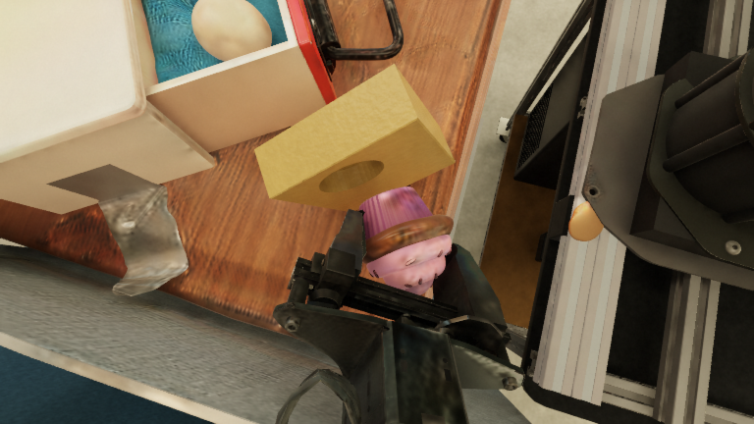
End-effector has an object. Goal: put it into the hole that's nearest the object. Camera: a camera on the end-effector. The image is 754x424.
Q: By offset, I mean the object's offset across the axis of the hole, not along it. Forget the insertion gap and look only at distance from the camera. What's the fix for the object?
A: Move it away from the camera.
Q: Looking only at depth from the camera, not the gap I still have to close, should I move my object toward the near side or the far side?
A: Toward the far side.
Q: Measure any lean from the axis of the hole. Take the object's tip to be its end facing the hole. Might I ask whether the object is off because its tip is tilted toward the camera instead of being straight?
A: Yes
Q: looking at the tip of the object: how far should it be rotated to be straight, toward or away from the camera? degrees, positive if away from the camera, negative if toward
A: +2°
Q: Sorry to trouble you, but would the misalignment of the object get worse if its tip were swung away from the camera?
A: No
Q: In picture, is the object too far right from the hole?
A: Yes
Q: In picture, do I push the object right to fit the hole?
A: No
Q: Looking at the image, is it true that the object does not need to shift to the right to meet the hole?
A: Yes
